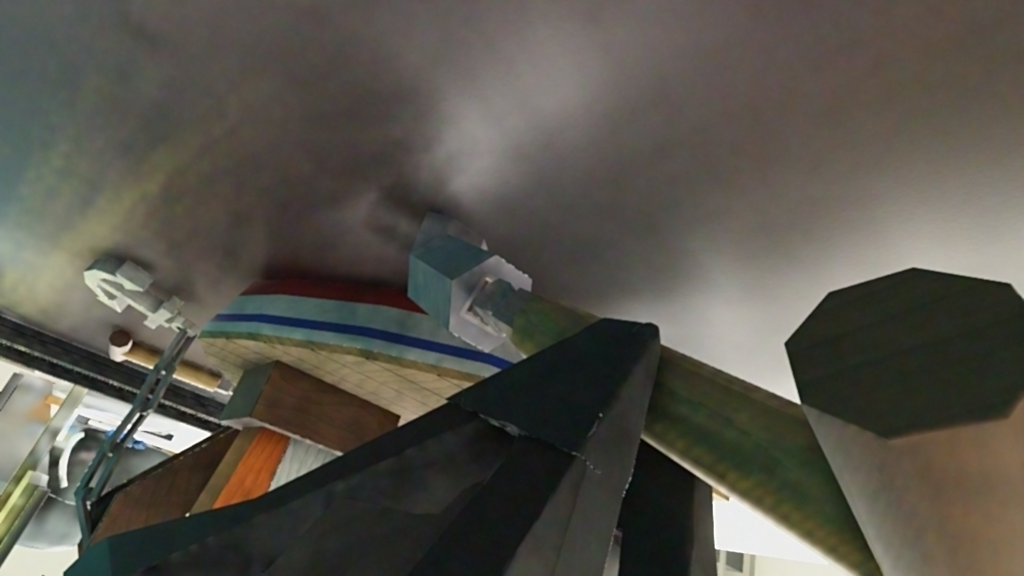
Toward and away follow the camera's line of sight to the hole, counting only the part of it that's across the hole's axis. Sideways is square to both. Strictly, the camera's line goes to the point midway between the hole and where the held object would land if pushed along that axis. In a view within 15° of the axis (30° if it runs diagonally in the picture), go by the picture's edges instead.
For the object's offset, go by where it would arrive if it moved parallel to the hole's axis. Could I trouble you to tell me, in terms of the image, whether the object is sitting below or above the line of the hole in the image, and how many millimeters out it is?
Above, 1 mm
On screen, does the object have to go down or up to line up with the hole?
Down
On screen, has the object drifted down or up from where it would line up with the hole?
Up
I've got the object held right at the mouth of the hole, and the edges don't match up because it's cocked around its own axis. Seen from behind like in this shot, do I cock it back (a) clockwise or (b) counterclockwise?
b
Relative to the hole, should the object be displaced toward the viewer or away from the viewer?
Away from the viewer
